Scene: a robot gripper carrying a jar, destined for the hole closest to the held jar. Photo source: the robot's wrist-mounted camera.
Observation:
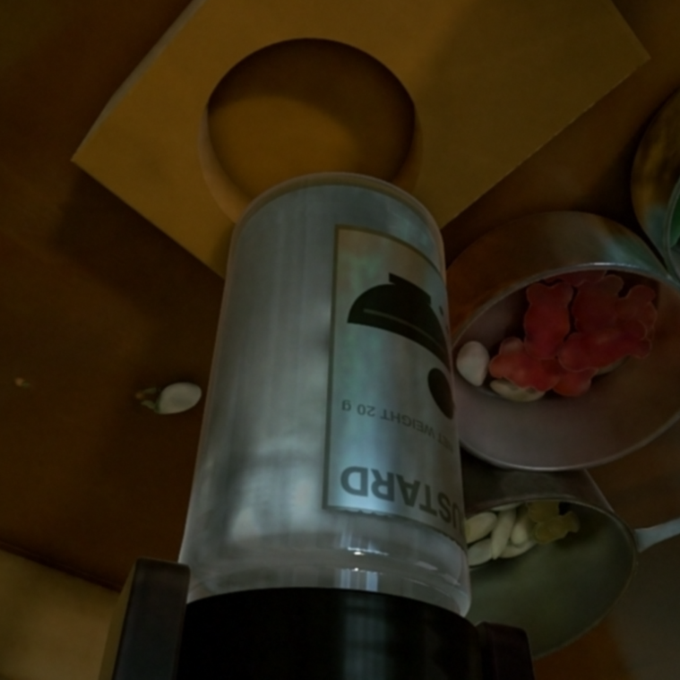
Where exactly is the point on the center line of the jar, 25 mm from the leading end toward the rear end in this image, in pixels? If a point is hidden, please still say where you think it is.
(333, 345)
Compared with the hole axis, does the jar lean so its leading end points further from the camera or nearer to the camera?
nearer
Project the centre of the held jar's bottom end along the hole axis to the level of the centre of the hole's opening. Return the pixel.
(336, 234)
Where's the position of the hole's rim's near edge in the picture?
(307, 37)
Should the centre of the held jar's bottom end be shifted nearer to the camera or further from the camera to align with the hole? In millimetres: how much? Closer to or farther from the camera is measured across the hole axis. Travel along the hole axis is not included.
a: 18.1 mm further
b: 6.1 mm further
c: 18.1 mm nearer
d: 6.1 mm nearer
c
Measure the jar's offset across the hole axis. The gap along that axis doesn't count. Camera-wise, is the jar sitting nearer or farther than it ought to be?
farther
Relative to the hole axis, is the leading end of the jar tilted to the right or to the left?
right
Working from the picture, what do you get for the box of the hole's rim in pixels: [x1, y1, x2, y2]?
[198, 38, 422, 251]
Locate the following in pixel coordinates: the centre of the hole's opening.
(311, 154)
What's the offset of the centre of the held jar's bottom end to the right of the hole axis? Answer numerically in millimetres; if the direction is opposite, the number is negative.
4.9
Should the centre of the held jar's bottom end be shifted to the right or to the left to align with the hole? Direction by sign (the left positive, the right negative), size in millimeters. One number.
4.9
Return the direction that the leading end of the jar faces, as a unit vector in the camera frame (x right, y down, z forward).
[0.03, -0.80, 0.60]
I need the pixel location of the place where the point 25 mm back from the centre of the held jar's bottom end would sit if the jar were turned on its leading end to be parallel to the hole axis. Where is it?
(340, 318)
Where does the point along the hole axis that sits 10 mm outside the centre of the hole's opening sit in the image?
(311, 176)
